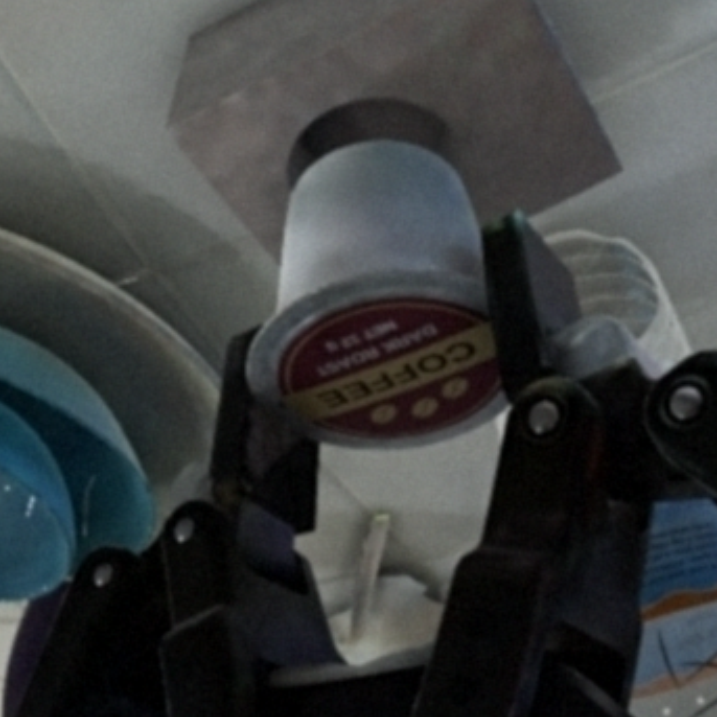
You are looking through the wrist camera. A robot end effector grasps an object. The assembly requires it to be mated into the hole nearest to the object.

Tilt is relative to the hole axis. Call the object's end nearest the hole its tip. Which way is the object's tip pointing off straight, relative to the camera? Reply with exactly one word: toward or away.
toward
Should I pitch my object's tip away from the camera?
Yes.
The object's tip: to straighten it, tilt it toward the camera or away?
Away, by 2°.
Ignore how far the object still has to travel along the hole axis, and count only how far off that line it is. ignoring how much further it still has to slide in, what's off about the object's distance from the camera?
it's too close
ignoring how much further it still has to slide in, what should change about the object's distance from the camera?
make it farther
